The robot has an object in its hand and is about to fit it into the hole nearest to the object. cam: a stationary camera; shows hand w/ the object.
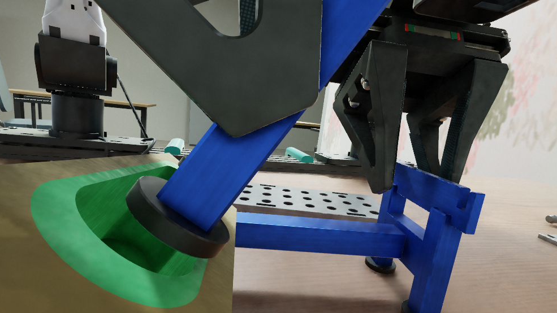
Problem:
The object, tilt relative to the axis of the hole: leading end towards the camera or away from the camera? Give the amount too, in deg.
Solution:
away, 1 degree

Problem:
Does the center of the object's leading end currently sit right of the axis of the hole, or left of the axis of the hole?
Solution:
right

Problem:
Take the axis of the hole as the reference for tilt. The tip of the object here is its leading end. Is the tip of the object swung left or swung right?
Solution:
It's swung right.

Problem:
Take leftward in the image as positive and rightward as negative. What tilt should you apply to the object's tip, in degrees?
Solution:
4°

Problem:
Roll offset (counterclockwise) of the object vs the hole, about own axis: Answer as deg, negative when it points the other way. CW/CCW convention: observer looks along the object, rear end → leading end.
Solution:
+4

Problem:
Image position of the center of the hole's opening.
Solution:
[175, 200]

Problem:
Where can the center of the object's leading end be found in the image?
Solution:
[192, 194]

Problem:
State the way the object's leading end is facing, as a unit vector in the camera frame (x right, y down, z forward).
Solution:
[-0.61, 0.79, -0.03]

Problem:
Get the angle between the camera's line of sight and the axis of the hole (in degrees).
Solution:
73 degrees

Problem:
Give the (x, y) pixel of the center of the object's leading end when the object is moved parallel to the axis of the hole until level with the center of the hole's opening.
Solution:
[184, 203]
